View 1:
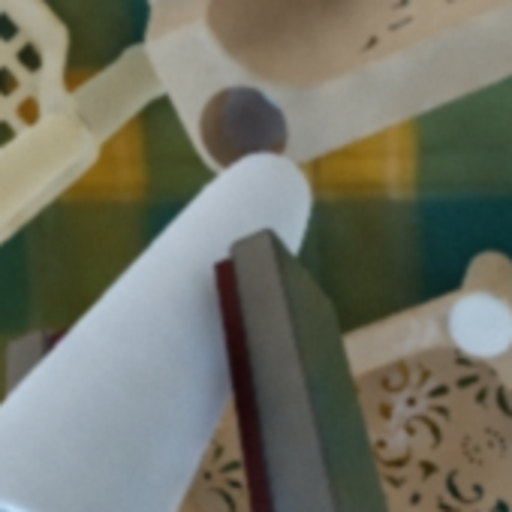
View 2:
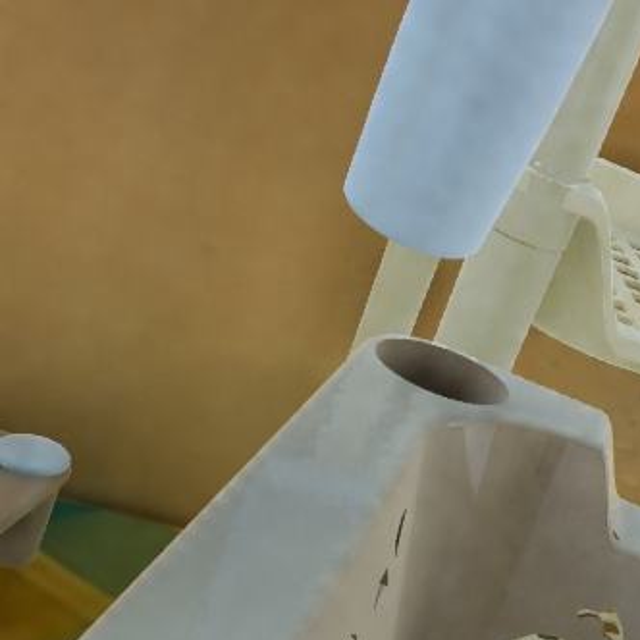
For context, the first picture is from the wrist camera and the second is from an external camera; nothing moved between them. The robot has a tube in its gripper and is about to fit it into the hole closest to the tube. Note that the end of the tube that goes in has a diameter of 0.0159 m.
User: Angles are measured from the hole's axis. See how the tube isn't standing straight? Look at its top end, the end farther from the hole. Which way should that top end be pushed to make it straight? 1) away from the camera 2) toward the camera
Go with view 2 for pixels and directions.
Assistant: 1
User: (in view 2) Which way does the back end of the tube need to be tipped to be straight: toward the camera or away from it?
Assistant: The back end needs to be tipped away from the camera.
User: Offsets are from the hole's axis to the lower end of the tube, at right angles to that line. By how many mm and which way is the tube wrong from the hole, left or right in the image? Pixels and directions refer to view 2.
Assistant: 9.1 mm left
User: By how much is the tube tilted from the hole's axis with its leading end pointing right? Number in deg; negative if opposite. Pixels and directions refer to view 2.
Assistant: -4
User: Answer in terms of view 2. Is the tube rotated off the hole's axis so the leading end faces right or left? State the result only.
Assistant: Left
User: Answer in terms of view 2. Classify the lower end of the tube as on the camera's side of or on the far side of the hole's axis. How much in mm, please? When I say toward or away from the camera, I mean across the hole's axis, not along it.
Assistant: 4.5 mm to the camera's side
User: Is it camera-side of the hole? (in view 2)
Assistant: Yes.
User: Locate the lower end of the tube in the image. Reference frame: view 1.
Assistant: (265, 198)
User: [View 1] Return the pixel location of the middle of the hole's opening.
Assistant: (243, 130)
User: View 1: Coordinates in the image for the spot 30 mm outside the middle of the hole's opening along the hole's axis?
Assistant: (187, 194)
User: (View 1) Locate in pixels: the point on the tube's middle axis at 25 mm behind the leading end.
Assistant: (237, 240)
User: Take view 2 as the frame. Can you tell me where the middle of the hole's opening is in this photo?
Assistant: (443, 371)
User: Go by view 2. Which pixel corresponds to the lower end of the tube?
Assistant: (412, 218)
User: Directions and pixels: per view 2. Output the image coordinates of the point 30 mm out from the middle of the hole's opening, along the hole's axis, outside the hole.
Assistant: (538, 134)
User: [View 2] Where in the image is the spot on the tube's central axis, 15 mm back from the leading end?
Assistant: (468, 95)
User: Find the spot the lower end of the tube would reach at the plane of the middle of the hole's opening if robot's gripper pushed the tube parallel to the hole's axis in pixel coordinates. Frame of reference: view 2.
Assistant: (361, 355)
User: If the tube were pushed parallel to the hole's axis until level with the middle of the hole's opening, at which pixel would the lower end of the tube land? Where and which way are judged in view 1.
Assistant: (291, 161)
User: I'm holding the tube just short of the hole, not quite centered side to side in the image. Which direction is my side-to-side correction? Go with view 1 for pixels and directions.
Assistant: Leftward.
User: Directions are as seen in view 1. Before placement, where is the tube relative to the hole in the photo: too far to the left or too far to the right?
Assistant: It's too far to the right.
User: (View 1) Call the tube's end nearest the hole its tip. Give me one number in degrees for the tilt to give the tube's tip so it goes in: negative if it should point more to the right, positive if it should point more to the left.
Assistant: -6°
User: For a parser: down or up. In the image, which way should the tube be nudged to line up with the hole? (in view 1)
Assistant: up
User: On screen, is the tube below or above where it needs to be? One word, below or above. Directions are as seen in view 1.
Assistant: below
